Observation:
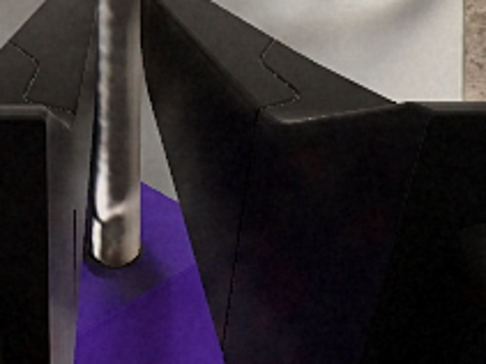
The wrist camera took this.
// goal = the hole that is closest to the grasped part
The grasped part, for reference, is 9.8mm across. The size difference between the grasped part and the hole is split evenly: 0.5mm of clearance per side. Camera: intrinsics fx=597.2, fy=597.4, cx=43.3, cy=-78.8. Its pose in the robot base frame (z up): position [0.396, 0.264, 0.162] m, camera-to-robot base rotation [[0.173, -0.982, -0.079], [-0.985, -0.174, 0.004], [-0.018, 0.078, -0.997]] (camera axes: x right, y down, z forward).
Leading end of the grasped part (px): (113, 256)
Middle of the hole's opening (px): (112, 247)
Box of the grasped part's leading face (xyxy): [90, 241, 136, 271]
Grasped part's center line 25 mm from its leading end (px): (114, 133)
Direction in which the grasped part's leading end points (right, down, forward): [0.01, 0.99, 0.11]
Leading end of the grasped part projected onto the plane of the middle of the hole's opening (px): (113, 267)
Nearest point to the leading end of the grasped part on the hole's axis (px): (111, 236)
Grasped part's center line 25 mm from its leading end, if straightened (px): (111, 131)

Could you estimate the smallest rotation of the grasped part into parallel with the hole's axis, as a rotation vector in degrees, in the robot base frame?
[0, 2, 1]

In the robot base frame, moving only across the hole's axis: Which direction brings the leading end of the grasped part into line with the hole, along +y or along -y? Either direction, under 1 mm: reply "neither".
neither

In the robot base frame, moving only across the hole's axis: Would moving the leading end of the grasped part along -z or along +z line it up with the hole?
-z

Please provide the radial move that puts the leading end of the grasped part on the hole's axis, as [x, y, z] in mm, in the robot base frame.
[0.1, -0.3, -6.3]

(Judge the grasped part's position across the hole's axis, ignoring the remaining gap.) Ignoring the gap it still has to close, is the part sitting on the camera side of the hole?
Yes

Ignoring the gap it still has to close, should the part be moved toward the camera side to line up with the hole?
No

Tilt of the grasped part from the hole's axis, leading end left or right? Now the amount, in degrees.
1° left

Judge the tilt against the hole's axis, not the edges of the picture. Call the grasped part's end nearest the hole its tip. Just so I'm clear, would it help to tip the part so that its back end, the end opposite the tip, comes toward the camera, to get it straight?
No

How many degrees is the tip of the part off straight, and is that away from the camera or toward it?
2°, away from the camera
